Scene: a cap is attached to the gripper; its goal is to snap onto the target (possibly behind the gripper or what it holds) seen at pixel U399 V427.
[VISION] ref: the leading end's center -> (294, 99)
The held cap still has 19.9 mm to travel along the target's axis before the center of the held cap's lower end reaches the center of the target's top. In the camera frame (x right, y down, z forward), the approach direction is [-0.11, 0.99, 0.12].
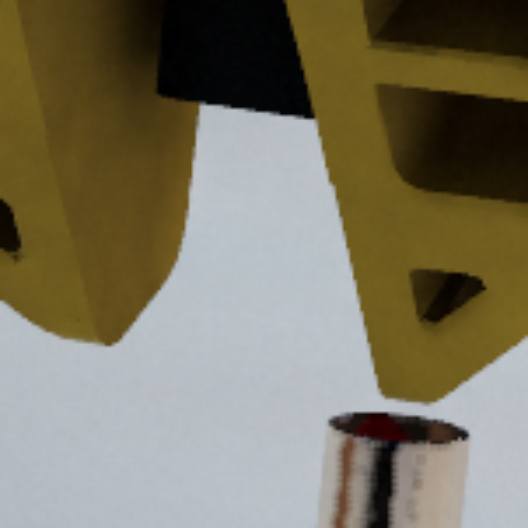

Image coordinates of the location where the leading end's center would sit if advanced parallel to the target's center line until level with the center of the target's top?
(264, 408)
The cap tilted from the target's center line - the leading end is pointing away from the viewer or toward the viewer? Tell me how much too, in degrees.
0°
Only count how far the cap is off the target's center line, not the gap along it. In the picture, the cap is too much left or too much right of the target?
Too much left
